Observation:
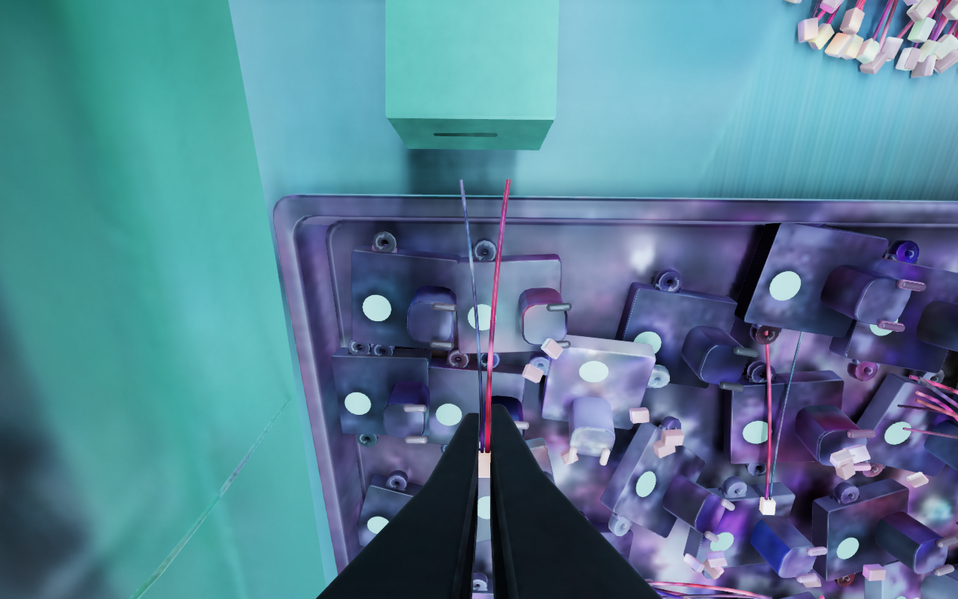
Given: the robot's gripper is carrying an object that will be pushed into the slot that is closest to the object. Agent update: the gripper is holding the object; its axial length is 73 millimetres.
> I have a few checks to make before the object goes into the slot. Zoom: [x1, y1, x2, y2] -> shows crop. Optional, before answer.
[330, 50, 630, 350]
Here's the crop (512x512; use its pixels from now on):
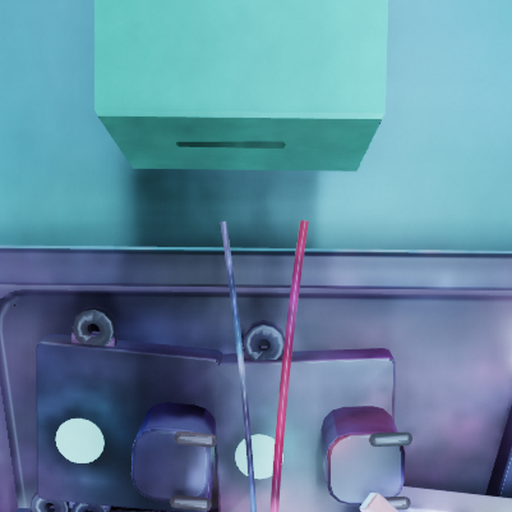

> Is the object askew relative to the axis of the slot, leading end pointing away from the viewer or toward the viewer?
Away

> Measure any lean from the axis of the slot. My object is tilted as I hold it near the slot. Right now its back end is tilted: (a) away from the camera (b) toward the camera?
b

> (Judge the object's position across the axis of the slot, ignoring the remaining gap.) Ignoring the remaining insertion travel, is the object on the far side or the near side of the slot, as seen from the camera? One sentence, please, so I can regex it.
It is on the far side.

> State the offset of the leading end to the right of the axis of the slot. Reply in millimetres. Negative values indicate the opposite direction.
4.8

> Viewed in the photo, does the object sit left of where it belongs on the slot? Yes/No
No

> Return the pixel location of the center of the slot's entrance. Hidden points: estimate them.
(230,144)

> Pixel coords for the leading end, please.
(264,220)

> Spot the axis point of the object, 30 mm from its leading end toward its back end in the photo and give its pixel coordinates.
(262,431)

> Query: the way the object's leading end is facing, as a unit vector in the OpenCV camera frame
[0.01, -1.00, -0.03]

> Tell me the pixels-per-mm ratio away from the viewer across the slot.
2.1

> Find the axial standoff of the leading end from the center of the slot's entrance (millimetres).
9.1 mm

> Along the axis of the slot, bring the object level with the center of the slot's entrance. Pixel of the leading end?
(265,155)

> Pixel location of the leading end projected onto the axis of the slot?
(229,213)

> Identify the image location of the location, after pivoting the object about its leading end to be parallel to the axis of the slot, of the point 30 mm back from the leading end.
(261,430)
